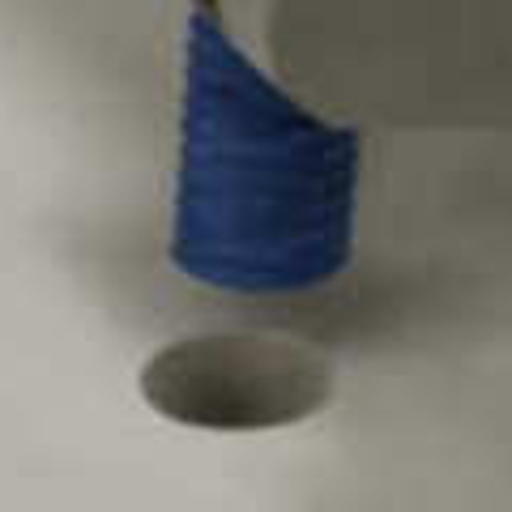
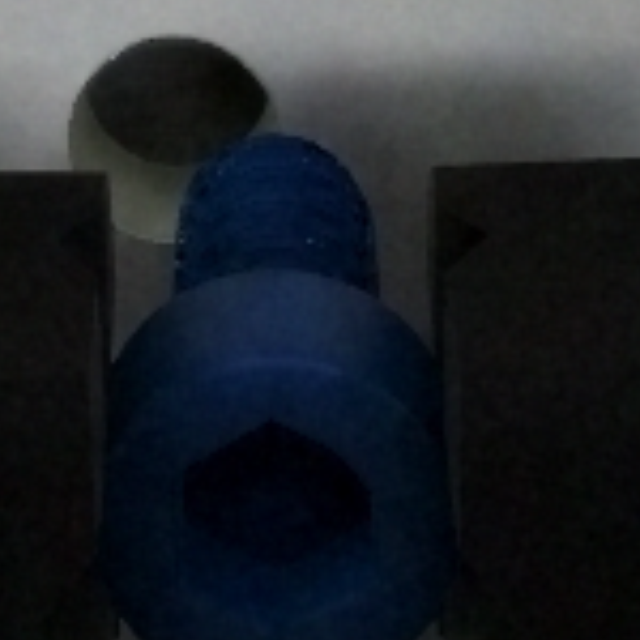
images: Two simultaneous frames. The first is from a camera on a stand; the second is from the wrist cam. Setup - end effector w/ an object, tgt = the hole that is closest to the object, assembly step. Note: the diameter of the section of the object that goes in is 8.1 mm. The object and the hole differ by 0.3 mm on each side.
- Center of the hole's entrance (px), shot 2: x=173, y=141
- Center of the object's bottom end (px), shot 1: x=259, y=253
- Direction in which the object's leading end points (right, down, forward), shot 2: [0.06, -0.23, 0.97]
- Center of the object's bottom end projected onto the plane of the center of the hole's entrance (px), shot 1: x=262, y=322
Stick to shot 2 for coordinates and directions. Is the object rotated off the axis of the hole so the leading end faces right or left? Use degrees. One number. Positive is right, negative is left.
1.0
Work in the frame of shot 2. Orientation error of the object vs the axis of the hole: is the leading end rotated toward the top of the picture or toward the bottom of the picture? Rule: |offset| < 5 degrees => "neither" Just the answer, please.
Up
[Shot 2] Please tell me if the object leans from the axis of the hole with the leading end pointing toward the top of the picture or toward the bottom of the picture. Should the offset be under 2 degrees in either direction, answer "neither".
Up
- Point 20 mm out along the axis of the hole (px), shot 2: x=166, y=268
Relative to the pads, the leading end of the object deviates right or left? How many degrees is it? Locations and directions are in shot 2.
0.6 degrees right
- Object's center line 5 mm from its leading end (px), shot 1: x=268, y=154
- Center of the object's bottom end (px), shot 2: x=275, y=226
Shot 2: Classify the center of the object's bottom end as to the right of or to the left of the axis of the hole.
Right
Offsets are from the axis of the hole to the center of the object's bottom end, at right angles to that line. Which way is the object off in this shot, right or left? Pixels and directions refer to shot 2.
It's off to the right.
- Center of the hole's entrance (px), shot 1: x=240, y=376
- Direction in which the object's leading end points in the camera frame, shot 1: [-0.02, 0.89, 0.45]
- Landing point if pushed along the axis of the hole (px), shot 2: x=274, y=204
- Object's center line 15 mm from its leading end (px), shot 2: x=275, y=374
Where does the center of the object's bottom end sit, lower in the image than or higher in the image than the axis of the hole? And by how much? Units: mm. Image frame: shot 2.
2.8 mm lower
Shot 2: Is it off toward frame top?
No
